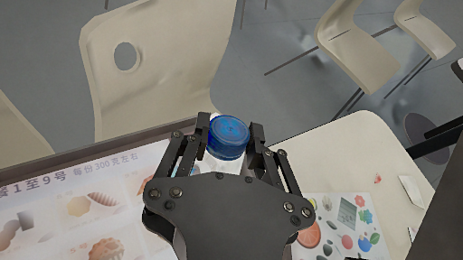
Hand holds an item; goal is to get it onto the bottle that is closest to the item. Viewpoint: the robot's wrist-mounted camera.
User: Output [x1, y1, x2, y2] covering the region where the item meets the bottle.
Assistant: [150, 120, 250, 220]
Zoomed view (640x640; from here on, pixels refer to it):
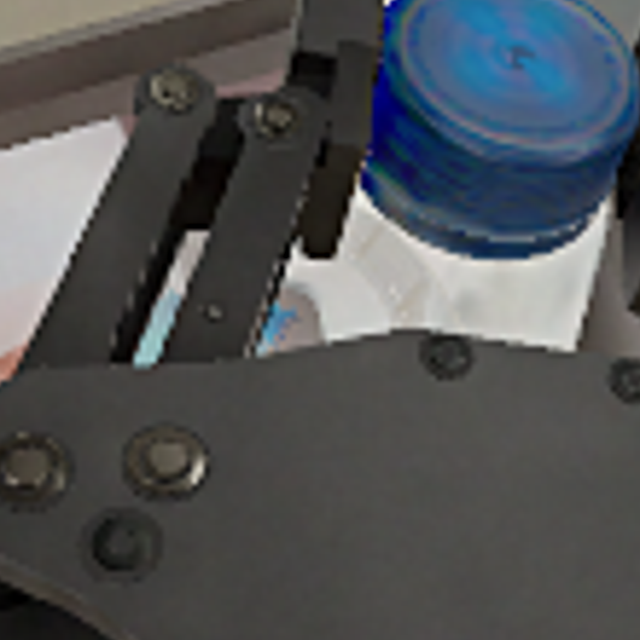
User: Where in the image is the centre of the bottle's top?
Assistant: (334, 293)
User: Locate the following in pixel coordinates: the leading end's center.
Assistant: (474, 157)
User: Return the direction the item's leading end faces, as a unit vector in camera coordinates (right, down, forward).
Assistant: [-0.28, 0.69, 0.67]
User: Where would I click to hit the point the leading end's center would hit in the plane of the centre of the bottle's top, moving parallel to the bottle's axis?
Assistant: (400, 249)
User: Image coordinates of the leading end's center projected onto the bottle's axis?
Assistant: (401, 204)
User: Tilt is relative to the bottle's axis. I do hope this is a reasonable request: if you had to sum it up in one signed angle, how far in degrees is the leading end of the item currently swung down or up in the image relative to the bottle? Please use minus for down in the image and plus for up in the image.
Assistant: -17°
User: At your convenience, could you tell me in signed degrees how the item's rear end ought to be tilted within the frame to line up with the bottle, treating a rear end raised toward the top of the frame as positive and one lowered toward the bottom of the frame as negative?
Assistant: -17°
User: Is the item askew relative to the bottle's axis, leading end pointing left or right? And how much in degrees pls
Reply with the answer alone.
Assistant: 3 deg right
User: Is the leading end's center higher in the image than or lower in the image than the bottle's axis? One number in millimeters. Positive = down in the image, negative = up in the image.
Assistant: -7.3
